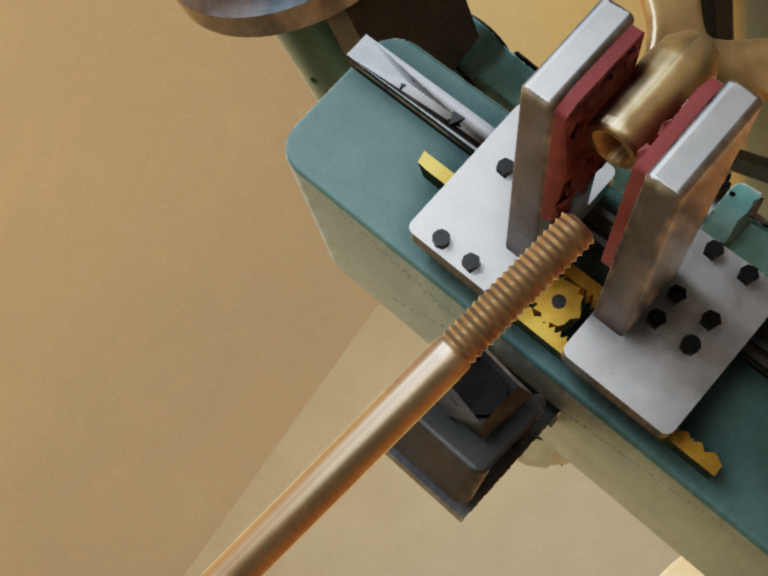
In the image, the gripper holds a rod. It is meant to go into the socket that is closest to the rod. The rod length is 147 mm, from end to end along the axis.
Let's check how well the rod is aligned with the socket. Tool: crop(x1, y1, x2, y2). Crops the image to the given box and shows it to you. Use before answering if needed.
crop(340, 90, 730, 480)
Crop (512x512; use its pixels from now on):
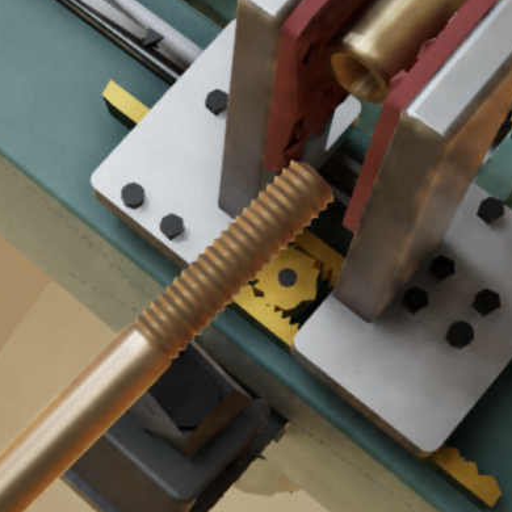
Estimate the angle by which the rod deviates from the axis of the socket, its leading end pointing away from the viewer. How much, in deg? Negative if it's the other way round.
-13
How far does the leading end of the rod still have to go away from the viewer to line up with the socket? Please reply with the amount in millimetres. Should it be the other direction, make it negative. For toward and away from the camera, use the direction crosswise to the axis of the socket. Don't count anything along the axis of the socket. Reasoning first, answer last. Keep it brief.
Leading end at (317, 175), socket at (355, 75)
Gap along the axis ≈ 10.4 mm
Pushed straight in, it lands at (376, 107)
Its miss has a component of 11.4 px away from the viewer
Scale that way ≈ 3.89 px/mm
Offset = 11.4 / 3.89 = 2.9 mm
So: -2.9
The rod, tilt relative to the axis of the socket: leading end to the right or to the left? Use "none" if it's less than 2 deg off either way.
right
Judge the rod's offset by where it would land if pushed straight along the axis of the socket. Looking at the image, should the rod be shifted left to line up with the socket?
Yes
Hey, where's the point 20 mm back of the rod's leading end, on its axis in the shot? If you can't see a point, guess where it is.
(187, 305)
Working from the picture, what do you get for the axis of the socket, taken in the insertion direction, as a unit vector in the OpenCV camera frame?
[0.66, -0.73, 0.15]
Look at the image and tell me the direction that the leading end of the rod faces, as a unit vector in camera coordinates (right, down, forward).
[0.70, -0.71, -0.08]
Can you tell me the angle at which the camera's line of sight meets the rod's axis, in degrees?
83 deg
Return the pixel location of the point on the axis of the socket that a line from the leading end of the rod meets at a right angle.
(294, 144)
